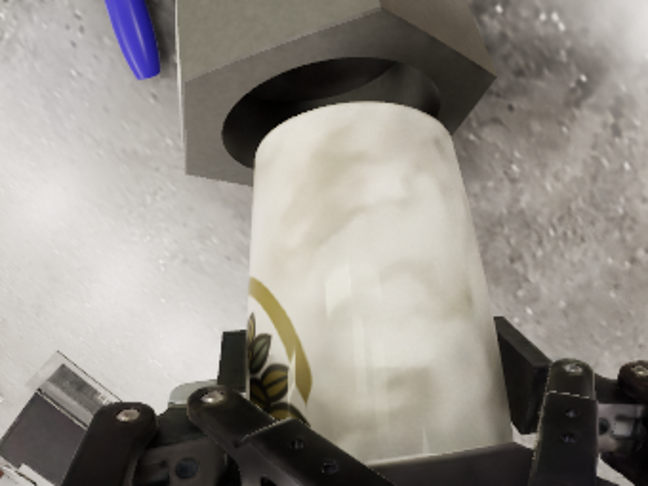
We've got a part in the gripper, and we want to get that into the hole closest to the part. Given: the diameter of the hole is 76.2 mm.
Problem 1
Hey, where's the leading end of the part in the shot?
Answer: (353, 149)
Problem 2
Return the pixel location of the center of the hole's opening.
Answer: (332, 126)
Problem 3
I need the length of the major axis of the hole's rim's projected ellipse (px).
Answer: 222 px
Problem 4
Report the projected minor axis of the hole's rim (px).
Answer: 113 px
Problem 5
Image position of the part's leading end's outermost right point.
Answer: (447, 140)
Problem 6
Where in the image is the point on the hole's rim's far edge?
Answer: (344, 172)
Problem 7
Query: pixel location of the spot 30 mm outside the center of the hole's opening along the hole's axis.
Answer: (349, 205)
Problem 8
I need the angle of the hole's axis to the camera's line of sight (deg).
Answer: 60°
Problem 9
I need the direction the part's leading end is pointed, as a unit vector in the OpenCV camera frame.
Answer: [-0.05, -0.96, 0.26]
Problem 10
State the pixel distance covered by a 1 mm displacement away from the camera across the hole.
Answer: 1.5
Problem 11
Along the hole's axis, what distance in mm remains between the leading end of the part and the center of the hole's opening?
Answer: 10.8 mm
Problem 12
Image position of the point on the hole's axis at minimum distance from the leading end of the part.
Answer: (338, 153)
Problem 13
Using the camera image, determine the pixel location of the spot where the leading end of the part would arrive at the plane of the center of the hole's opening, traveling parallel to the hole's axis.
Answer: (347, 122)
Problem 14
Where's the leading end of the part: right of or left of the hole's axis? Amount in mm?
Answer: right, 5.0 mm
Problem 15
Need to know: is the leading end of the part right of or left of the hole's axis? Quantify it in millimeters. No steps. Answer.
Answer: right, 5.0 mm
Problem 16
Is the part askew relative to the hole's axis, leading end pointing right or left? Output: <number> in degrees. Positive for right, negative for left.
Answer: 6
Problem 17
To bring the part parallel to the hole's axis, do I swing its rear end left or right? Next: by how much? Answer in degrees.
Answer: right, 6°
